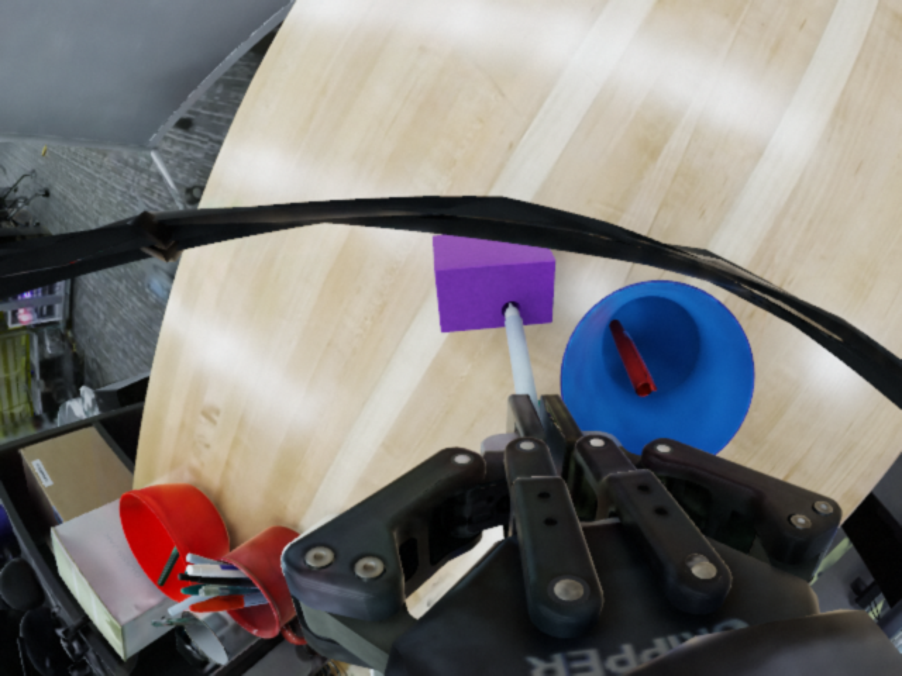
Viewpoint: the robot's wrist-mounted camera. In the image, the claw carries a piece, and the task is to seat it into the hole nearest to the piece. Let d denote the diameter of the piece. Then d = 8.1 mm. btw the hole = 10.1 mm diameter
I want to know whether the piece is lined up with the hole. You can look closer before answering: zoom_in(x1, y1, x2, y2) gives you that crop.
zoom_in(430, 250, 580, 400)
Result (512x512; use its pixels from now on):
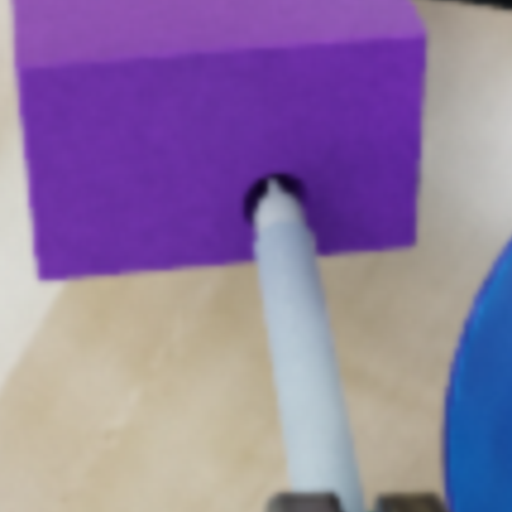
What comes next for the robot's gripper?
Tilt the piece's back end 4 degrees right and 5 degrees closer to the camera, pivoting on its leading end. Shift the piece 4.9 mm farther from the camera. Then slide it straight in.
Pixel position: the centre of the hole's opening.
(276, 203)
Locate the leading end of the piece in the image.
(273, 179)
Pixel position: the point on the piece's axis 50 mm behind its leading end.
(318, 442)
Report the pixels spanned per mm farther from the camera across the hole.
5.8
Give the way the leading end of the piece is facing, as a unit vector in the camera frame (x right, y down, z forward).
[-0.01, -0.67, 0.74]
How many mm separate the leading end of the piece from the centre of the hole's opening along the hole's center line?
1.2 mm
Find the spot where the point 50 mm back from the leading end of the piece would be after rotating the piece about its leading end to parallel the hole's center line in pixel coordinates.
(341, 411)
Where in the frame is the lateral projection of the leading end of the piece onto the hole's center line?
(278, 208)
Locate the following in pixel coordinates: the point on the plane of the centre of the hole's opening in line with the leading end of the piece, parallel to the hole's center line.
(271, 175)
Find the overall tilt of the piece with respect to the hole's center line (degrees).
6 degrees
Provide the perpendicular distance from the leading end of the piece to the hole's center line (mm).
4.9 mm
